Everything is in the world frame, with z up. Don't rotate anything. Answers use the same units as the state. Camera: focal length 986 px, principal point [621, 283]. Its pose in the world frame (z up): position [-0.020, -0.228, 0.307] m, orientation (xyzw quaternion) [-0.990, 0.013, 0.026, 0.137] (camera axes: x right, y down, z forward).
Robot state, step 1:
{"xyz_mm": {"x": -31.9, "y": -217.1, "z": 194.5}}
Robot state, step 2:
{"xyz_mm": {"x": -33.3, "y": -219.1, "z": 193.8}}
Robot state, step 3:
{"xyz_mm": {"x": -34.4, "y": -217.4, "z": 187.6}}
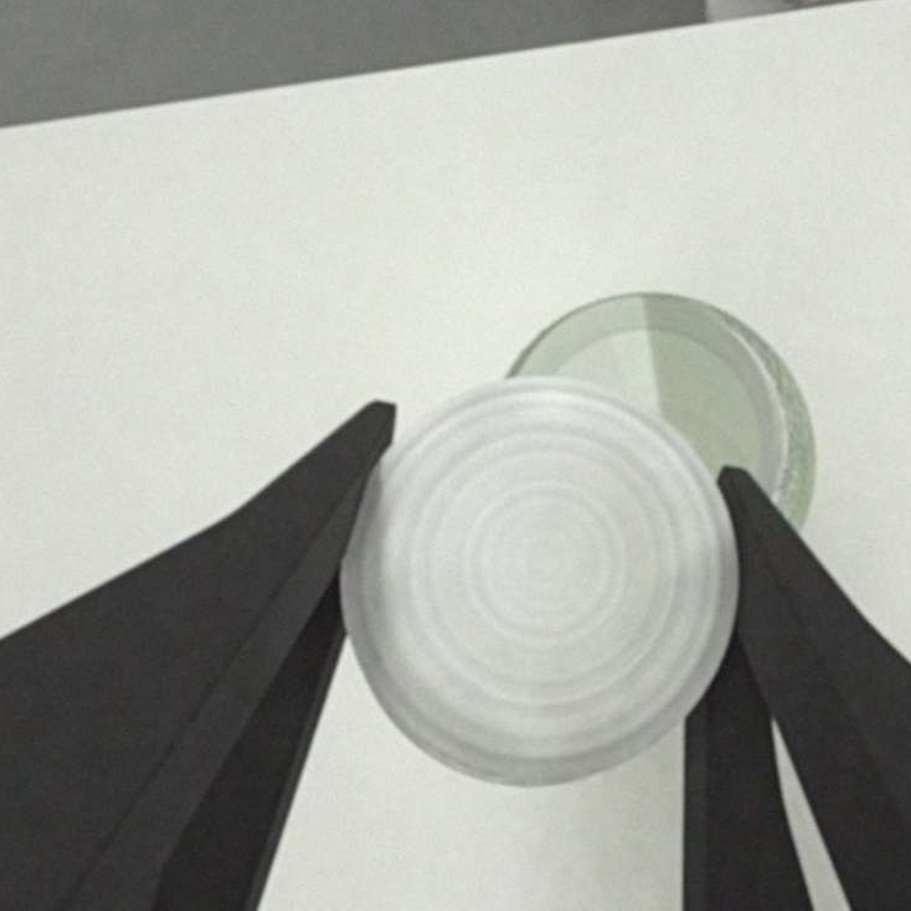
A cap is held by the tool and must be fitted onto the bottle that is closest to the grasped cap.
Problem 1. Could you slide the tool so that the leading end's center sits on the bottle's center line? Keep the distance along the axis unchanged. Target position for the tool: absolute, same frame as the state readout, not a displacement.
{"x": -23.2, "y": -198.5, "z": 187.6}
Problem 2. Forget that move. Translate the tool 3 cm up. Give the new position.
{"x": -34.4, "y": -217.4, "z": 217.6}
